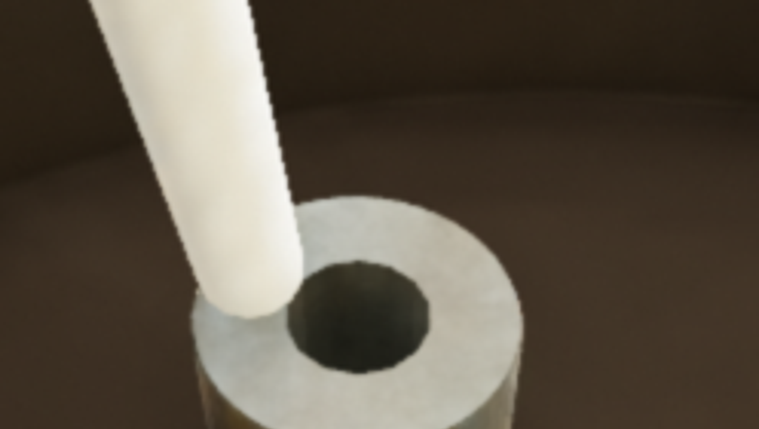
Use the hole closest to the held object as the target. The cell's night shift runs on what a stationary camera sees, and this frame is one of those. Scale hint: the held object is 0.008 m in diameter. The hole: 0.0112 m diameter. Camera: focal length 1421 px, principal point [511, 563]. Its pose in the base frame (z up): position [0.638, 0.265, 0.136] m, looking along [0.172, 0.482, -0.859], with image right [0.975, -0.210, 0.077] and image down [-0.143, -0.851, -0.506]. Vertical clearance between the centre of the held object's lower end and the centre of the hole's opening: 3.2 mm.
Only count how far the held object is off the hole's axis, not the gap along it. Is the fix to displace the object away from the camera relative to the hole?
No
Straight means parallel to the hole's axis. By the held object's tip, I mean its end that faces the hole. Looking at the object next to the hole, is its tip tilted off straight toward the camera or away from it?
Its tip is tilted off away from the camera.
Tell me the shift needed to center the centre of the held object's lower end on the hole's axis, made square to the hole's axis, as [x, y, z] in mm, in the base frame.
[7.6, -2.9, 0.0]
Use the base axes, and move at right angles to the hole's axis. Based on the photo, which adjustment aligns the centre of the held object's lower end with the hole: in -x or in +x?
+x
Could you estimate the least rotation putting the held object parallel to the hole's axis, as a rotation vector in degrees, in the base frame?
[-15, 5, 0]
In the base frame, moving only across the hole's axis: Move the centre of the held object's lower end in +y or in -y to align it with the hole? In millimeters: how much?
-y, 2.9 mm
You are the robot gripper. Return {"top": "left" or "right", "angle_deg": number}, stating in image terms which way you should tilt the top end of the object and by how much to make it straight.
{"top": "right", "angle_deg": 3.9}
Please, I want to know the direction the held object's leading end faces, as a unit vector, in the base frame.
[0.09, 0.25, -0.96]
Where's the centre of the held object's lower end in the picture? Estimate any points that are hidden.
[250, 268]
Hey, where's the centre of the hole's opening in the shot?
[358, 315]
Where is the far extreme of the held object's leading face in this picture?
[246, 220]
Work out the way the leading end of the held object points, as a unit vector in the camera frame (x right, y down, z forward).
[-0.04, 0.26, 0.96]
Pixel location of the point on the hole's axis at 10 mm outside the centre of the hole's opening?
[356, 222]
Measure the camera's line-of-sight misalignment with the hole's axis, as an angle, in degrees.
40.2°
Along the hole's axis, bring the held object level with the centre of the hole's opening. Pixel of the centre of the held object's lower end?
[253, 297]
